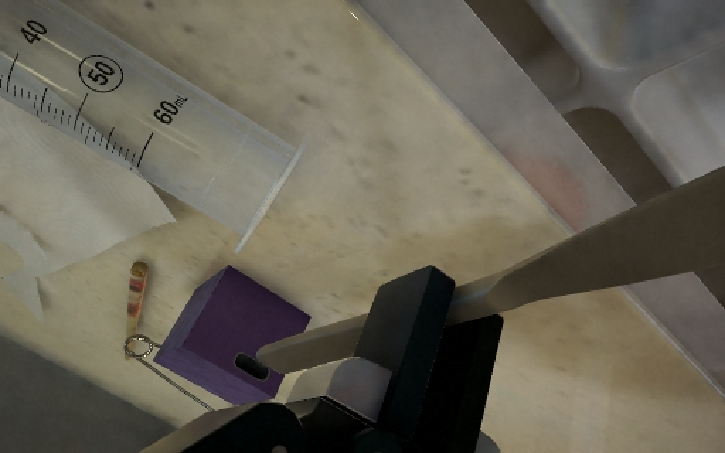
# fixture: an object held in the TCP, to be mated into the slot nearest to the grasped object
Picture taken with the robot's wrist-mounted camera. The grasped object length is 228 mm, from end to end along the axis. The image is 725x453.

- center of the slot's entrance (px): [252, 367]
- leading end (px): [270, 361]
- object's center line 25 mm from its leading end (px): [299, 352]
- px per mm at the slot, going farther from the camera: 2.2
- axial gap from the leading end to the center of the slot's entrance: 31 mm
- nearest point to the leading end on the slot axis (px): [282, 358]
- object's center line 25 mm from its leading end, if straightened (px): [300, 353]
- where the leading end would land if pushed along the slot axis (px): [240, 370]

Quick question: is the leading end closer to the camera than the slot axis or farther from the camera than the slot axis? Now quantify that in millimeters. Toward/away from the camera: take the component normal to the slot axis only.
6 mm closer

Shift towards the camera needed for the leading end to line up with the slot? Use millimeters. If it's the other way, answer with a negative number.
-6

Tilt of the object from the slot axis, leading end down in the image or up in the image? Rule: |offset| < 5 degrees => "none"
none

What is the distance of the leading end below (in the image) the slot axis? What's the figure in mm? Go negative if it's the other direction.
0
